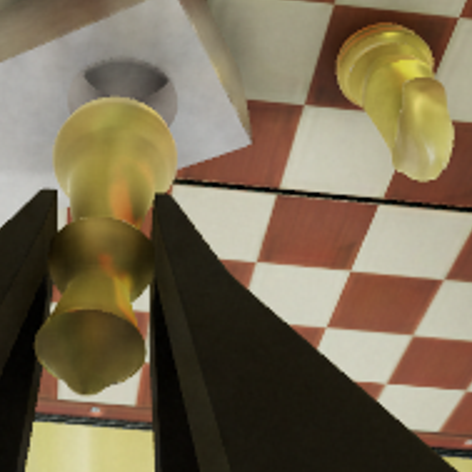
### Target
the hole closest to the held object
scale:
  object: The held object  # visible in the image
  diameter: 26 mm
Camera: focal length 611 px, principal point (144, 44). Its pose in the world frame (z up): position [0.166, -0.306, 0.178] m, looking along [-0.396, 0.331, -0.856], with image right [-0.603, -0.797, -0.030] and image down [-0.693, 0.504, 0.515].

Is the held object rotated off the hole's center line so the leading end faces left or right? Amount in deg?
1° right
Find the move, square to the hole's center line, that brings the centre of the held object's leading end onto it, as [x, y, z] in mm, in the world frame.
[-1.5, 0.9, 0.0]
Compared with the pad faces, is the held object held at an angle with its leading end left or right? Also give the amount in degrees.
2° right
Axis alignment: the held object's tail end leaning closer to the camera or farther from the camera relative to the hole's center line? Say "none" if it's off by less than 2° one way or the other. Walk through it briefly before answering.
If it were straight, the held object would be seen about 41° from end-on
It's seen about 35° from end-on
Its tail end leans 41 - 35 = 6° closer to the camera, so its leading end points farther from the camera
So: Closer
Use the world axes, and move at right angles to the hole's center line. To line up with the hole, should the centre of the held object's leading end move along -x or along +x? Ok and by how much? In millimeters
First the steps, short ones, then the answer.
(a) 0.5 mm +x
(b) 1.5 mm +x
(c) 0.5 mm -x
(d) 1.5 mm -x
Move right ≈ 0.4 mm, along [-0.68, -0.73, 0.00]
Move farther from the camera ≈ 1.7 mm, along [-0.73, 0.68, 0.00]
x: 0.4 × -0.68 + 1.7 × -0.73 = -1.5 mm
So: d
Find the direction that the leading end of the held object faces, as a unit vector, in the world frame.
[-0.08, 0.06, -0.99]
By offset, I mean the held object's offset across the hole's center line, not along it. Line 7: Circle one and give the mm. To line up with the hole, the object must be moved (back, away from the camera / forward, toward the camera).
Back, away from the camera, 1.7 mm
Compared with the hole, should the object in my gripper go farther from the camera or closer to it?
It should go farther from the camera.
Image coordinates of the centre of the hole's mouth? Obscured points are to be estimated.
(122, 103)
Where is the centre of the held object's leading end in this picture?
(116, 144)
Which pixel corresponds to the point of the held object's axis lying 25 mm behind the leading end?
(106, 224)
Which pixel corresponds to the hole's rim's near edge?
(127, 57)
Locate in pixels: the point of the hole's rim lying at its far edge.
(118, 146)
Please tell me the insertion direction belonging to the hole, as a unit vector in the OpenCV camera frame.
[0.03, -0.52, 0.86]
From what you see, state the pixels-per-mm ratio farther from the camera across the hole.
3.3
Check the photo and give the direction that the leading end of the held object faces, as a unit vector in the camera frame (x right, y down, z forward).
[0.03, -0.42, 0.91]
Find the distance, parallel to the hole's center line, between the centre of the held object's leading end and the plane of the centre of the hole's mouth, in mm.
17.2 mm
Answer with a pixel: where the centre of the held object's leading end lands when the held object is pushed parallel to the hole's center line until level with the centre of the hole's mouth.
(121, 97)
